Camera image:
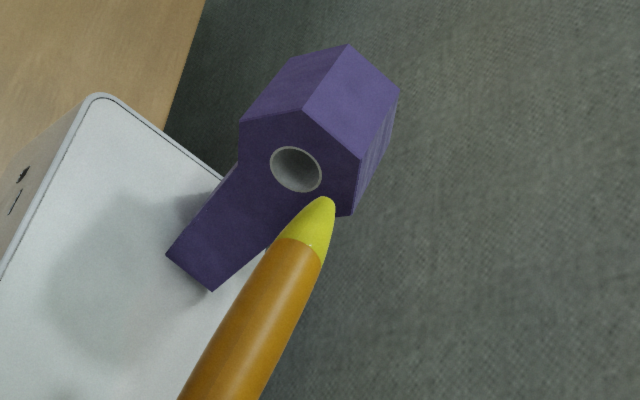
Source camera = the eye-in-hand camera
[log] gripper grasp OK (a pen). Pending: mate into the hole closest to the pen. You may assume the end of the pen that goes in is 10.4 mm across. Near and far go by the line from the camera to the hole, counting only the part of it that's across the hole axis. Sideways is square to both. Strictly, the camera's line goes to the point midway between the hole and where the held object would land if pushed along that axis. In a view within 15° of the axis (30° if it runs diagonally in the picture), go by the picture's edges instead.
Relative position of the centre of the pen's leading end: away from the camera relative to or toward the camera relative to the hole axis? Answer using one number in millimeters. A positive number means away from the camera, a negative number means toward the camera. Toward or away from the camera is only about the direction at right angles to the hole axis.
-6
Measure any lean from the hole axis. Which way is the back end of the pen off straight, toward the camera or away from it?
Away from the camera, by 5°.
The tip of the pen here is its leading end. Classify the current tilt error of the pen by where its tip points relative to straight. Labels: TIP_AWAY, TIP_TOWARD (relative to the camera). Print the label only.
TIP_TOWARD
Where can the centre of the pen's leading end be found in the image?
[326, 203]
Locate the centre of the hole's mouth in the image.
[295, 169]
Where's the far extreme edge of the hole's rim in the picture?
[286, 185]
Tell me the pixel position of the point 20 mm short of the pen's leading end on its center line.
[288, 272]
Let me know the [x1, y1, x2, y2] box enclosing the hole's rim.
[272, 148, 319, 190]
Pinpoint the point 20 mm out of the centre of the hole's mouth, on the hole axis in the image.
[259, 225]
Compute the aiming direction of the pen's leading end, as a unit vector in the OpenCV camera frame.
[0.37, -0.66, 0.65]
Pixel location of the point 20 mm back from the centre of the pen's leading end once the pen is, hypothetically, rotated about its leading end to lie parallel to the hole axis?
[289, 266]
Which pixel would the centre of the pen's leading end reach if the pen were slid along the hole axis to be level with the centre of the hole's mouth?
[342, 174]
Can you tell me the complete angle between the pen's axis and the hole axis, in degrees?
5 deg
